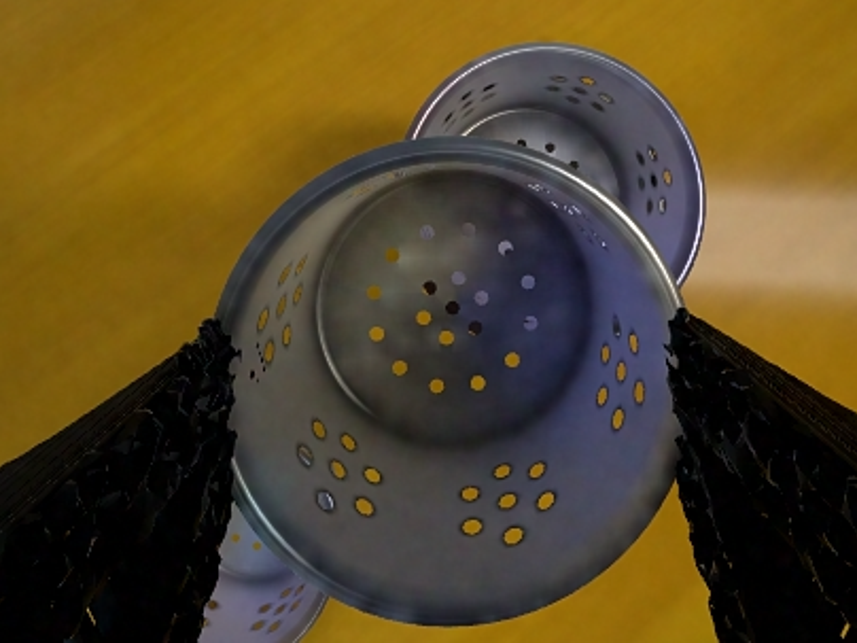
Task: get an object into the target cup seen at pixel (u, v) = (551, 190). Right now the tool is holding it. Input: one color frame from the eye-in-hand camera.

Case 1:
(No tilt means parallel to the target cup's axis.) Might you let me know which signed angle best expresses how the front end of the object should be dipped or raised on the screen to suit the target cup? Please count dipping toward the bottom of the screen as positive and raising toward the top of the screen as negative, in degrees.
+10.4°
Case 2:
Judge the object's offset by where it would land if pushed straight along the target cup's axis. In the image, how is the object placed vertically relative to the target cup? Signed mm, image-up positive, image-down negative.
-25 mm
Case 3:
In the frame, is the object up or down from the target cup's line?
It's down from the line in the frame.
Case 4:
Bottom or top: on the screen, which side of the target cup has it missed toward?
bottom
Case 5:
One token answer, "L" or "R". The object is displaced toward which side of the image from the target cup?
L
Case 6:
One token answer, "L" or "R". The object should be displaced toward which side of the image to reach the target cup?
R
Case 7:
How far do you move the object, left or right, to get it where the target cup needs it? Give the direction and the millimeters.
23 mm right
